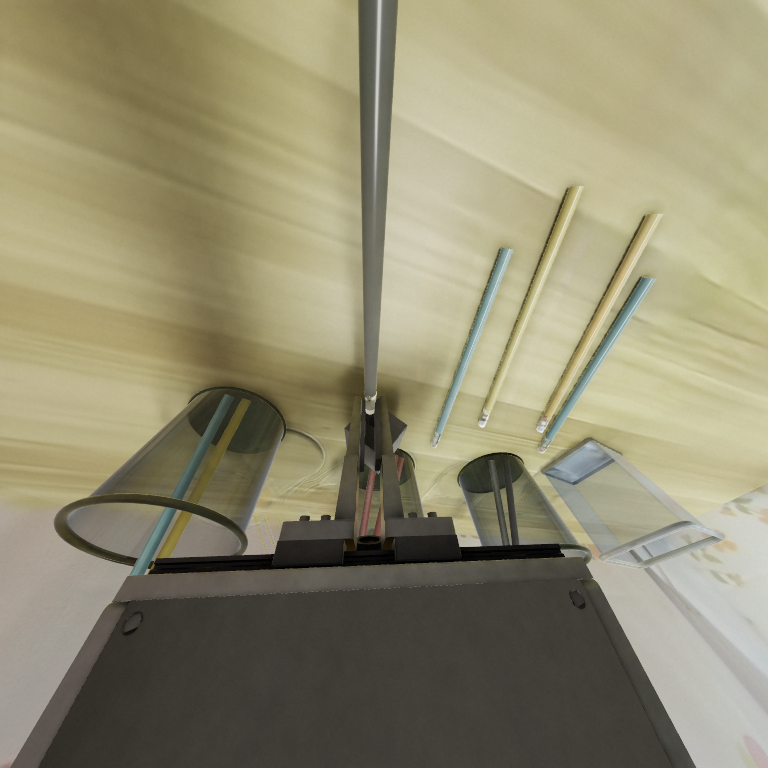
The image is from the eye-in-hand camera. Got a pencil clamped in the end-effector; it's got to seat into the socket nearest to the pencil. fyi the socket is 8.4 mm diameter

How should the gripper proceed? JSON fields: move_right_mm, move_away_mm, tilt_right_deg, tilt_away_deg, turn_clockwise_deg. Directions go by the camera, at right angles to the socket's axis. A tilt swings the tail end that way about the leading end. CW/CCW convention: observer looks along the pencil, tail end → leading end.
{"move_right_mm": 3.4, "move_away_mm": 1.2, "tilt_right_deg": 2, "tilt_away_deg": 0, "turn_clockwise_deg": 0}
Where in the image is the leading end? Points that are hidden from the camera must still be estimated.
(370, 410)
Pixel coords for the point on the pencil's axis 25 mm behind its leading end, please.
(370, 390)
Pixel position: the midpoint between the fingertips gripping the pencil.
(370, 404)
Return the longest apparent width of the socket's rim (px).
11
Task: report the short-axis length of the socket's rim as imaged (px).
10
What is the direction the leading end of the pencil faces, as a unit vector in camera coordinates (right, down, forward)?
[-0.06, 0.59, 0.80]
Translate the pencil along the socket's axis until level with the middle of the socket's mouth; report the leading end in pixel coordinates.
(369, 422)
